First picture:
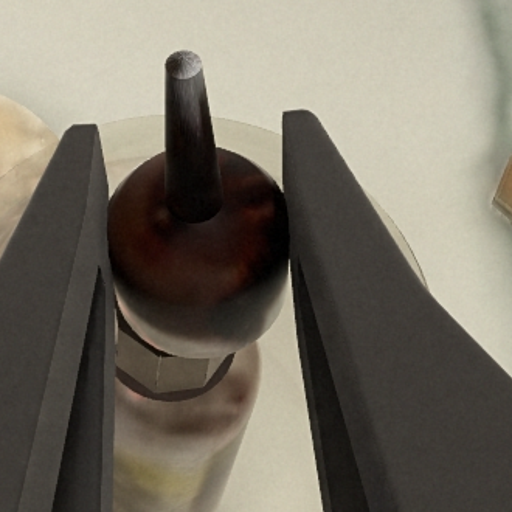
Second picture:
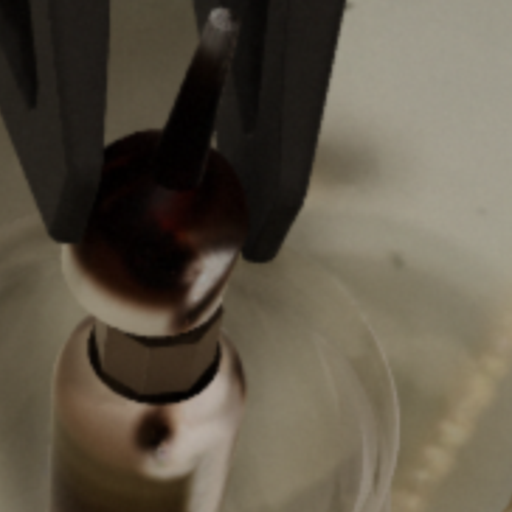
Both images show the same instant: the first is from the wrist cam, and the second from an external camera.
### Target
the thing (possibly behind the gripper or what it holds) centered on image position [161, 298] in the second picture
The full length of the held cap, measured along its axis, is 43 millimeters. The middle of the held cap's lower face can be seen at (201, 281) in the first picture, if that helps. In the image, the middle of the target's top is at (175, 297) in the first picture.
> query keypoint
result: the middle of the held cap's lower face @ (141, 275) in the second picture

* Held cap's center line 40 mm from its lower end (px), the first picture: (184, 79)
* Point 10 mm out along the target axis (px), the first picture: (181, 256)
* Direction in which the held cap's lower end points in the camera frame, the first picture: [0.07, 0.63, 0.77]
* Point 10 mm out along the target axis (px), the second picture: (169, 248)
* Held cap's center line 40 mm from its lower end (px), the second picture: (220, 35)
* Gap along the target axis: 0.0044 m
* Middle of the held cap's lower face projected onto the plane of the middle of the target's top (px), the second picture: (138, 297)
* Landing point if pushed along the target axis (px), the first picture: (198, 299)
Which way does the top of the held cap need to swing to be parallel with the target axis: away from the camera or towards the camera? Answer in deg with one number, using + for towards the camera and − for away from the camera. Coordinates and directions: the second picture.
2
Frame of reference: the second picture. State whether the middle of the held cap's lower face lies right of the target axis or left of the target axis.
Left
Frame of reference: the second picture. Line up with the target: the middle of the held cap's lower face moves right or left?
Right
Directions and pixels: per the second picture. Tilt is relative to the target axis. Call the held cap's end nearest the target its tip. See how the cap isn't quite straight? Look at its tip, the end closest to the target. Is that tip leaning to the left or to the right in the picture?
Left
